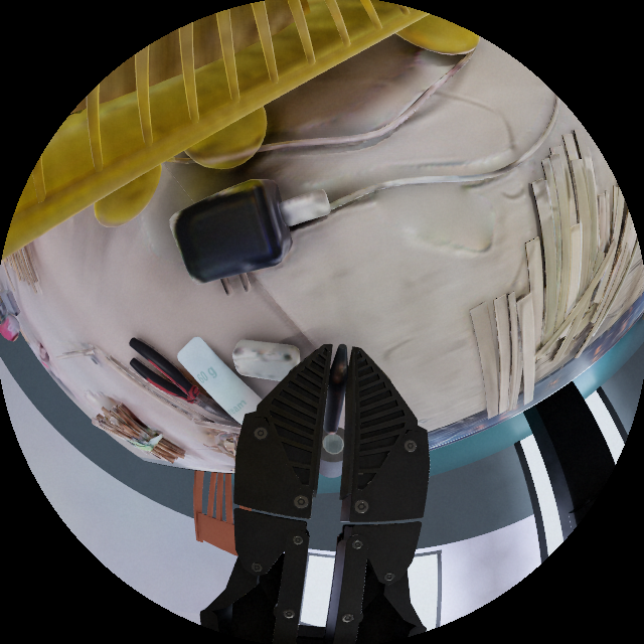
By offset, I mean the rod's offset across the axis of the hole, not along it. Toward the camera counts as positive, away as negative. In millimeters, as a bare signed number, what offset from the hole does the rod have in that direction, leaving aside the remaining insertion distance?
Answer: -2
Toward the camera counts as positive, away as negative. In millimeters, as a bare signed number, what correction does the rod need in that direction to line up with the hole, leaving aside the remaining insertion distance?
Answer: 2
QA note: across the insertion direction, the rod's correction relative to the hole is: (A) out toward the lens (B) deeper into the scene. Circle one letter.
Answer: A
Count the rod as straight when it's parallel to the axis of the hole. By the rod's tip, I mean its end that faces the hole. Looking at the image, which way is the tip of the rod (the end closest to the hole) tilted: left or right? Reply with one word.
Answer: left
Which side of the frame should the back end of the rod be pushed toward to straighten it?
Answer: Left
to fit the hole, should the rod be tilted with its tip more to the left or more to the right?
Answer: right
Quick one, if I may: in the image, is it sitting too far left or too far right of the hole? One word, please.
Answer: left
